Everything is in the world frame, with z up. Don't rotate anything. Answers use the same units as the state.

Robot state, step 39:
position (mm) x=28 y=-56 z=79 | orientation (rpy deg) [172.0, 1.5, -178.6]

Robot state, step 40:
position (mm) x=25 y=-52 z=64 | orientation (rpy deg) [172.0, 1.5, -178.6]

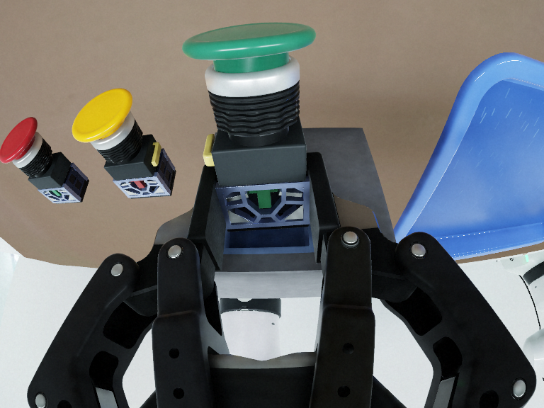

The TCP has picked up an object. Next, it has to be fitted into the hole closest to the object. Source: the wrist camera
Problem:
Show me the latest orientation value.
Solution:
[172.0, 1.5, -178.6]
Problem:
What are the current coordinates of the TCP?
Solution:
x=25 y=-52 z=64
